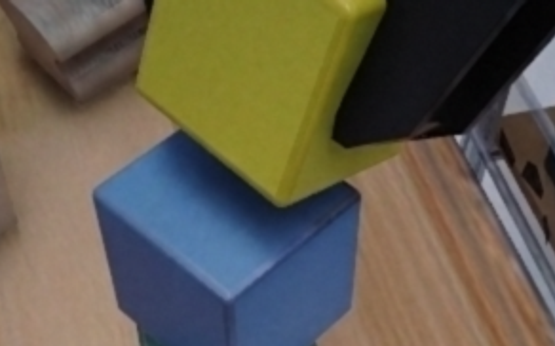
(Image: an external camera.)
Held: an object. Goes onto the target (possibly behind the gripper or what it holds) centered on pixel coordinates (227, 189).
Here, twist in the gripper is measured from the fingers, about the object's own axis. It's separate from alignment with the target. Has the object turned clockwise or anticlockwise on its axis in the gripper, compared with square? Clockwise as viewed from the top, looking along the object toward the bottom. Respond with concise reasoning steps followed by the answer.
Across its bottom, its midline runs from [201, 72] to [344, 184]
Square in the fingers, that would run from [199, 72] to [345, 183]
So it's rolled about 2° clockwise
Answer: Clockwise
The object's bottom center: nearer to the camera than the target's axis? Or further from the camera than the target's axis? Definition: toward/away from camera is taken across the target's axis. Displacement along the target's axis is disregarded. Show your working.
Bottom at [270, 126], target at [227, 189]
Gap along the axis ≈ 7.6 mm
Pushed straight on, it lands at [269, 163]
Its miss has a component of 27.4 px further from the camera
Scale that way ≈ 5.0 px/mm
Offset = 27.4 / 5.0 = 5.5 mm
Answer: Further
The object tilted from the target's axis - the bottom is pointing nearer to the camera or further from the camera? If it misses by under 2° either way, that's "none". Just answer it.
Nearer
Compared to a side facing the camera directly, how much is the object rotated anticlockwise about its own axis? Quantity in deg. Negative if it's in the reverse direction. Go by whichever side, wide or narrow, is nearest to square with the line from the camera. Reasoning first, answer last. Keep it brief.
Across its bottom, its midline runs from [201, 72] to [344, 184]
Square to the camera, that would run from [175, 90] to [363, 162]
So it's rolled about 31° clockwise
Answer: -31
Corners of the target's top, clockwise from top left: [86, 188], [227, 91], [366, 191], [228, 303]
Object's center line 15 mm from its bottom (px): [303, 34]
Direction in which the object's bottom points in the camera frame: [-0.32, 0.66, 0.68]
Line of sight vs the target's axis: 42°
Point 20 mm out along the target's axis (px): [226, 86]
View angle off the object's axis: 60°
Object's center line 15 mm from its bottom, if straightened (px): [273, 43]
